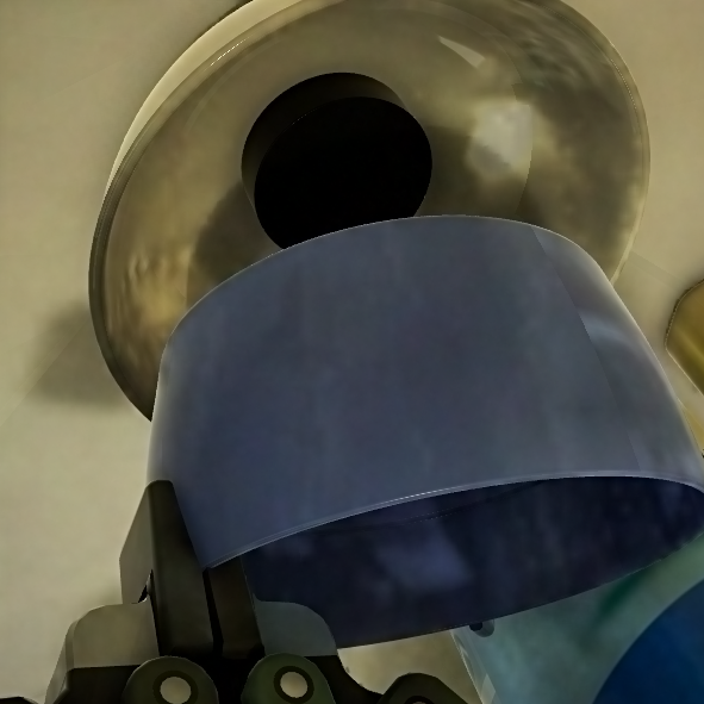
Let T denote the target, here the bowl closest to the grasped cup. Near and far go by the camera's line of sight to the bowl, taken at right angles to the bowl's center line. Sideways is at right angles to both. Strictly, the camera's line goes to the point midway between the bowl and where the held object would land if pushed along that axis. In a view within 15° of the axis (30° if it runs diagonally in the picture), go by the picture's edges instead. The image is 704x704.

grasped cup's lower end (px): (386, 347)
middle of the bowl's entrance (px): (393, 272)
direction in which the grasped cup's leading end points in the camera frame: [-0.19, -0.88, 0.44]
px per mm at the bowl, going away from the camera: 3.0
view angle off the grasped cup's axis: 62 degrees
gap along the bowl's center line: 28.0 mm
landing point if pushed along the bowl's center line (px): (344, 269)
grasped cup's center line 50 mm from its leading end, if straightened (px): (485, 530)

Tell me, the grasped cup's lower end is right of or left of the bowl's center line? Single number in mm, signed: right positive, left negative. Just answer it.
-9.7

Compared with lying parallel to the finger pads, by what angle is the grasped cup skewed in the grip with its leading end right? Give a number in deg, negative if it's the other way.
-3

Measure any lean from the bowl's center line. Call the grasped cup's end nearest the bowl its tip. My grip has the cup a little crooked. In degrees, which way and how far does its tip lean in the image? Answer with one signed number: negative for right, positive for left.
-15°

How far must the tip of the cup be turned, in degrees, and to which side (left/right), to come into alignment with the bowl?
15 degrees, left

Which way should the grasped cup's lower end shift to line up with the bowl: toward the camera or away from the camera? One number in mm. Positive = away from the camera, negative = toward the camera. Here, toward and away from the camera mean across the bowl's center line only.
8.6

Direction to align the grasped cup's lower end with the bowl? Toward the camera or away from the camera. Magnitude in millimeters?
away, 8.6 mm

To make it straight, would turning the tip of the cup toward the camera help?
No

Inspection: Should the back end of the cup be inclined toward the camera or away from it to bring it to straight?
The back end should be inclined 13° toward the camera.
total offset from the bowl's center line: 13.0 mm
